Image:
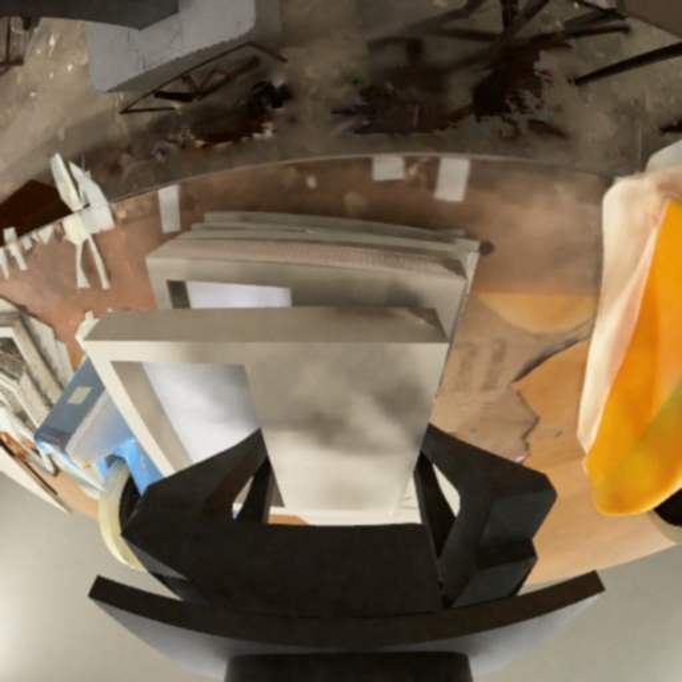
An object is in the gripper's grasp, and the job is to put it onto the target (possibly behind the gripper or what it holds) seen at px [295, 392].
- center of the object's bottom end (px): (273, 422)
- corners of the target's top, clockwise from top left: (143, 256), (471, 281), (407, 479), (205, 446)
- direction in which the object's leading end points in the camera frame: [0.01, -0.61, 0.79]
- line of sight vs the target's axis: 48°
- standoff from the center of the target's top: 9.6 mm
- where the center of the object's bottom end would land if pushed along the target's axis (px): (279, 406)
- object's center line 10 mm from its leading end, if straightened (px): (267, 440)
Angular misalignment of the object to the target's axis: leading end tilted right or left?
left
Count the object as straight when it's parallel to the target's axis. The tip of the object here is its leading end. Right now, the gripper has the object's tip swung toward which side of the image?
Left
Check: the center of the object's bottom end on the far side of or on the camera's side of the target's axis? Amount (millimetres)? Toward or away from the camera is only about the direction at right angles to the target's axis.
13.2 mm to the far side
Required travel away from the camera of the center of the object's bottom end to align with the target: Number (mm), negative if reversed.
-13.2
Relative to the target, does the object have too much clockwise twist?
No.
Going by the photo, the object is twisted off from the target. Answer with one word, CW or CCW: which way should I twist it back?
CW
